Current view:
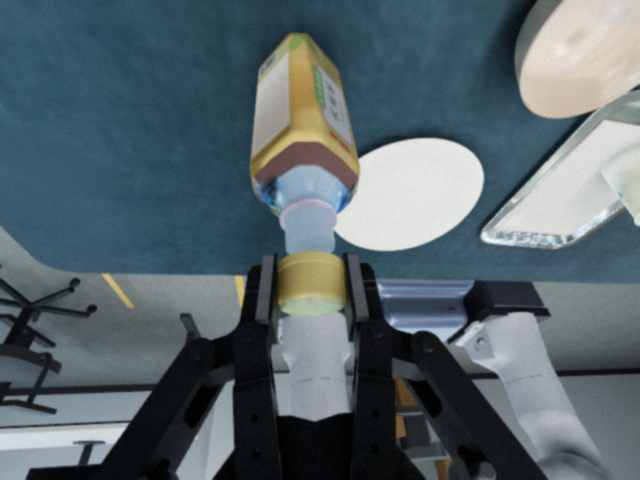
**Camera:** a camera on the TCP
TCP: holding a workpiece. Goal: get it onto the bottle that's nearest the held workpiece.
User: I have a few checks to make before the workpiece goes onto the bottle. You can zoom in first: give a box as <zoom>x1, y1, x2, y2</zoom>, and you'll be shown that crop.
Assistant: <zoom>210, 190, 390, 370</zoom>
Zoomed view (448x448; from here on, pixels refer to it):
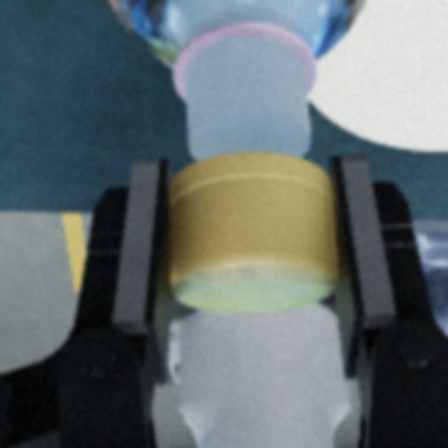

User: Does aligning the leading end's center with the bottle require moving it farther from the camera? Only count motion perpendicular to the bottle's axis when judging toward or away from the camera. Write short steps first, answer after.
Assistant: Leading end at (250, 188), bottle at (249, 144)
Gap along the axis ≈ 17.7 mm
Pushed straight on, it lands at (246, 118)
Its miss has a component of 25.7 px closer to the camera
Scale that way ≈ 2.79 px/mm
Offset = 25.7 / 2.79 = 9.2 mm
Answer: yes

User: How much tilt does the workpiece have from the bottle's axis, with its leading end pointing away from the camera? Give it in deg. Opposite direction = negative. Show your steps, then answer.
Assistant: If it were straight, the workpiece would be seen about 57° from end-on
It's seen about 65° from end-on
Its rear end leans 65 - 57 = 8° farther from the camera, so its leading end points closer to the camera
Answer: -8

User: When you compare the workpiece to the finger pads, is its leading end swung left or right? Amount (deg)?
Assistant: left, 1 degree

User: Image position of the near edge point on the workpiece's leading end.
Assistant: (248, 150)

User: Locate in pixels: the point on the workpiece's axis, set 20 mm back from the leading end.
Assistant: (253, 286)

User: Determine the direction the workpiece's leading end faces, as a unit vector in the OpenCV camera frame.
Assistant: [-0.05, -0.87, 0.50]

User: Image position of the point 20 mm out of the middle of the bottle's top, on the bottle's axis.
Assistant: (253, 222)

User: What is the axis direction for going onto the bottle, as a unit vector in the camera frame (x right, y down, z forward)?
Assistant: [-0.06, -0.79, 0.61]

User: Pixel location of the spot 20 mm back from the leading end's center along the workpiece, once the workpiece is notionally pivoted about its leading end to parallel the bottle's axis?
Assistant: (255, 280)

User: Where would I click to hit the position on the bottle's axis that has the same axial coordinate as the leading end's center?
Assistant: (253, 212)

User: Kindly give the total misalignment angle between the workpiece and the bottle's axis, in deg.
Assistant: 8 degrees
